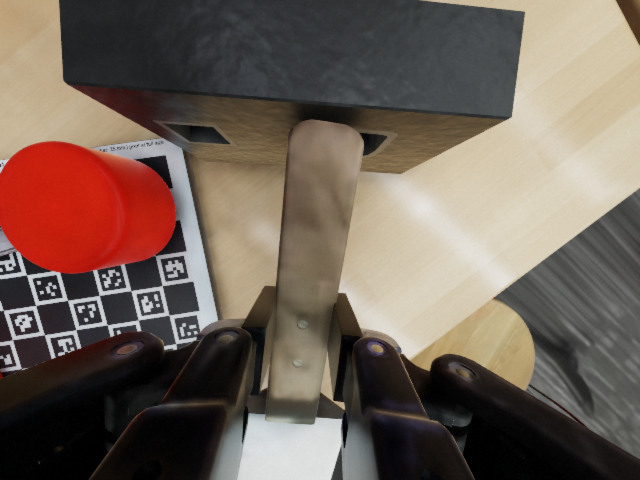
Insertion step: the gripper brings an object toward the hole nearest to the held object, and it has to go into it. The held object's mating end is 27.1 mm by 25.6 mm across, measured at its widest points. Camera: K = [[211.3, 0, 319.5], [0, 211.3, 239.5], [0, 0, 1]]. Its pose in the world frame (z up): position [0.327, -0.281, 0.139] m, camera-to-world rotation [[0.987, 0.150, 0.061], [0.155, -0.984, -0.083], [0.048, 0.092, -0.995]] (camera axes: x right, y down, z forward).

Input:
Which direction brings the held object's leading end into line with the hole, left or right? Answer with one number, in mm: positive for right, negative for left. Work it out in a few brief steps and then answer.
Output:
Leading end at (326, 134), hole at (348, 145)
Gap along the axis ≈ 1.4 mm
Pushed straight in, it lands at (326, 130)
Its miss has a component of 22.5 px left
Scale that way ≈ 2.42 px/mm
Offset = 22.5 / 2.42 = 9.3 mm
=> +9.3

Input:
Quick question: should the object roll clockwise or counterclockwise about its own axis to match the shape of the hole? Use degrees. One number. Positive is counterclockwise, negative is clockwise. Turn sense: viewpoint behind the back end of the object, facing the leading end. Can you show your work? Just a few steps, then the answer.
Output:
Across its leading end, its midline runs from (301, 130) to (350, 137)
Matched to the hole, that would run from (301, 130) to (351, 137)
So it's rolled about 0°
=> 0

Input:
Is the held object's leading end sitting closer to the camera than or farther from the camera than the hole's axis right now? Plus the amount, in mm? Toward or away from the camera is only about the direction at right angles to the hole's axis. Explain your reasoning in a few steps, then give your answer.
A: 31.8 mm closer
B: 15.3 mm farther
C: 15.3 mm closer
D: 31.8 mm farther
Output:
Leading end at (326, 134), hole at (348, 145)
Gap along the axis ≈ 1.4 mm
Pushed straight in, it lands at (326, 130)
Its miss has a component of 14.5 px closer to the camera
Scale that way ≈ 0.95 px/mm
Offset = 14.5 / 0.95 = 15.3 mm
=> C

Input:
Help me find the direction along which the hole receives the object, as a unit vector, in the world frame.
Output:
[-0.10, 0.99, 0.00]

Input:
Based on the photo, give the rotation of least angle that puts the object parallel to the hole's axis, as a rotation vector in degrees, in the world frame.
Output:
[-1, 0, 4]

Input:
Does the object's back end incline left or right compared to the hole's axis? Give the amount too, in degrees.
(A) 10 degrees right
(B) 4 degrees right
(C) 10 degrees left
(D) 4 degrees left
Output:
D

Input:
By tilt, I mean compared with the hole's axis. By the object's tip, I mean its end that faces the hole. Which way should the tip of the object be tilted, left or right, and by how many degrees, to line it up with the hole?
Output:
Left, 4 degrees

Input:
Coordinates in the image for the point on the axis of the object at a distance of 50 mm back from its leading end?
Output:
(310, 262)

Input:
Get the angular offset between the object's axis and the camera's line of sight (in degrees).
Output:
69 degrees

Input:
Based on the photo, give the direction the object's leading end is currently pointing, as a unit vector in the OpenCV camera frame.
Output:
[0.12, -0.99, -0.10]

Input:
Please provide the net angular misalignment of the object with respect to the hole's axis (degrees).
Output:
4 degrees
